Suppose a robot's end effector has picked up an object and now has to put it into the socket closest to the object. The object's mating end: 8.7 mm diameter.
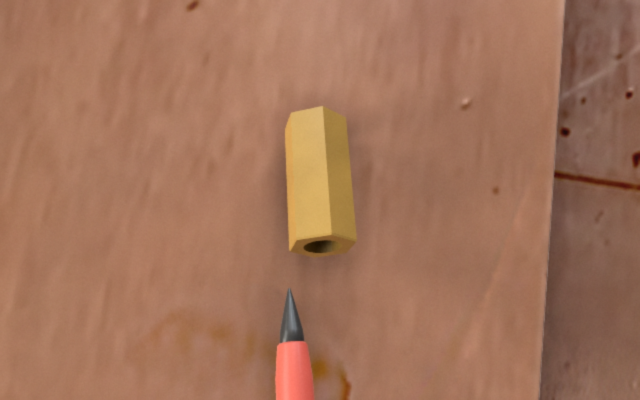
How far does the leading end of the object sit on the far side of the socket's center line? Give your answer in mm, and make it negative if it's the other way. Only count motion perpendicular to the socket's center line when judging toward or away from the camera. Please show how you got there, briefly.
Leading end at (289, 288), socket at (322, 246)
Gap along the axis ≈ 9.4 mm
Pushed straight in, it lands at (287, 252)
Its miss has a component of 4.4 px farther from the camera
Scale that way ≈ 1.25 px/mm
Offset = 4.4 / 1.25 = 3.5 mm
Final answer: 3.5
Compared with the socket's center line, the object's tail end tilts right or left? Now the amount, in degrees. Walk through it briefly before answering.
Leading end at (289, 288)
20 mm back along its center line: (293, 371)
If it were straight, that would be at (292, 371)
The difference has a component of 1.7 px right
At about 4.22 px/mm, that's 1.7 / 4.22 = 0.4 mm
Its tail end leans asin(0.4 / 20) = 1° that way, so its leading end points left
Final answer: right, 1 deg
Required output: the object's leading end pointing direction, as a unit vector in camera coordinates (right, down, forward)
[-0.08, -0.92, 0.39]
